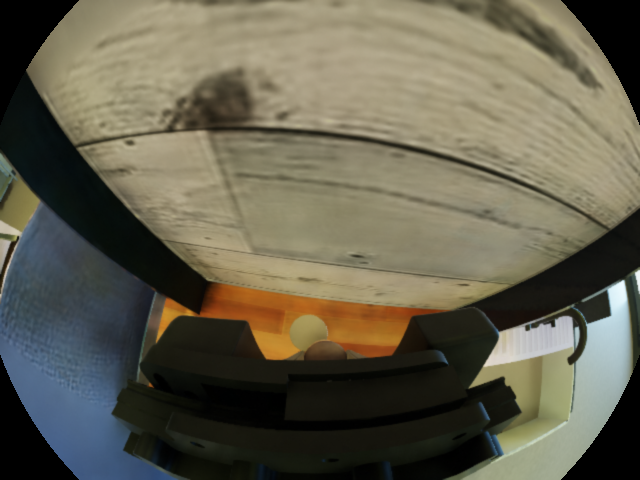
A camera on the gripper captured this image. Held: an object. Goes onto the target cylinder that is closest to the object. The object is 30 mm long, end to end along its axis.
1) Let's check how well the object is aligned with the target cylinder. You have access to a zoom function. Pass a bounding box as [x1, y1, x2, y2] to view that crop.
[230, 270, 390, 430]
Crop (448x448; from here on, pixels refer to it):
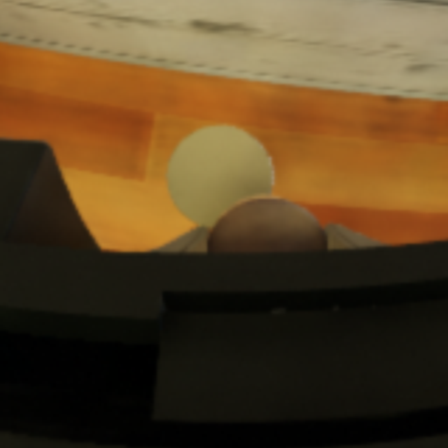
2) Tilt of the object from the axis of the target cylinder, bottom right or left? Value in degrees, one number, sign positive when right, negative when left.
2
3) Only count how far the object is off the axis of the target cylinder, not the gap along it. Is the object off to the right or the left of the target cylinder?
It's off to the right.
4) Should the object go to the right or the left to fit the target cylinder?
It should go to the left.
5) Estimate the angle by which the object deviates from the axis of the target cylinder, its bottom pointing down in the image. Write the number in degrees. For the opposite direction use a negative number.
-3
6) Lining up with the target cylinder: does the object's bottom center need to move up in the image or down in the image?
Up
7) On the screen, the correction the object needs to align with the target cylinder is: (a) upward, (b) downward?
(a) upward
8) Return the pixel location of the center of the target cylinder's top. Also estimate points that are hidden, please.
(219, 176)
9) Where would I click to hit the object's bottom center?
(263, 246)
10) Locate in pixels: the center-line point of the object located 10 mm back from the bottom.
(264, 250)
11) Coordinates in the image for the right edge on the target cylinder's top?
(274, 177)
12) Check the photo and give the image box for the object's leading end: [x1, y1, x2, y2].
[209, 194, 316, 296]
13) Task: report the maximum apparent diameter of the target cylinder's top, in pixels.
107
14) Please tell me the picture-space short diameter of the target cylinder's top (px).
104
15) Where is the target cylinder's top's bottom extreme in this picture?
(219, 229)
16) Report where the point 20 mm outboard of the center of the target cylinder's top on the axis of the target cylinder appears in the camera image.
(220, 172)
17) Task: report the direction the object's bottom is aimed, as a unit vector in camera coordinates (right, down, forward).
[-0.02, 0.39, 0.92]
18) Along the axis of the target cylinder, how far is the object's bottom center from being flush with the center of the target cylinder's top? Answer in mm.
Hard to tell from nearly end-on: probably 0 to 10 mm. A look from the side would settle it.
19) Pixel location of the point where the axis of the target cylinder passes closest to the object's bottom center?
(220, 176)
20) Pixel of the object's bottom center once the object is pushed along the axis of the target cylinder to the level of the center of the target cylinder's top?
(263, 246)
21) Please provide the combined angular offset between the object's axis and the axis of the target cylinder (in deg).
4
